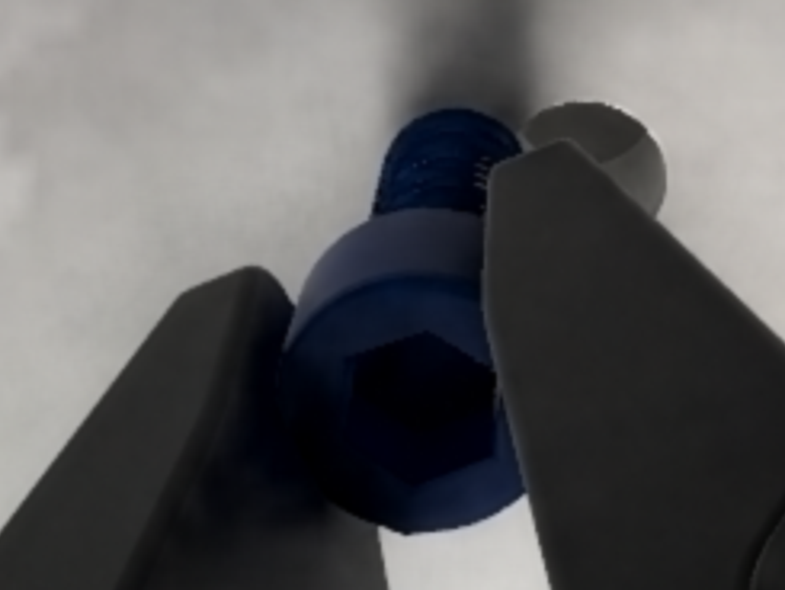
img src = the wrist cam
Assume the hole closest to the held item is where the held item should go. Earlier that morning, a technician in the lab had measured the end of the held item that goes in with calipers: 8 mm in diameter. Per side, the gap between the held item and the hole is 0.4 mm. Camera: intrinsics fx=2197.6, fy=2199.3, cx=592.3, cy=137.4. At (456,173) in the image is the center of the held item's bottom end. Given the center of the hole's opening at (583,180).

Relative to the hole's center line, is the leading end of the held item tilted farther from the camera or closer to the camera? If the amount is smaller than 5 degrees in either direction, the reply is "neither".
neither

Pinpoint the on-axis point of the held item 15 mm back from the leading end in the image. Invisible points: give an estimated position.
(439,283)

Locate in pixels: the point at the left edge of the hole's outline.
(501,173)

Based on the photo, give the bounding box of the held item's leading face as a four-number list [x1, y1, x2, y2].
[382, 104, 529, 240]

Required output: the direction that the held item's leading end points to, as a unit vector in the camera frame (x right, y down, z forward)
[0.00, -0.34, 0.94]

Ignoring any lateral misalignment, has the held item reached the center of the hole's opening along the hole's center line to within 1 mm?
yes

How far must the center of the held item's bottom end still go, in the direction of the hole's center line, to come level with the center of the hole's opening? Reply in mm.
1 mm

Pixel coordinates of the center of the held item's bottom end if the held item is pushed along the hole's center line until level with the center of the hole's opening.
(456,169)

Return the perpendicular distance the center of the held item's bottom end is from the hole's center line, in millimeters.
7
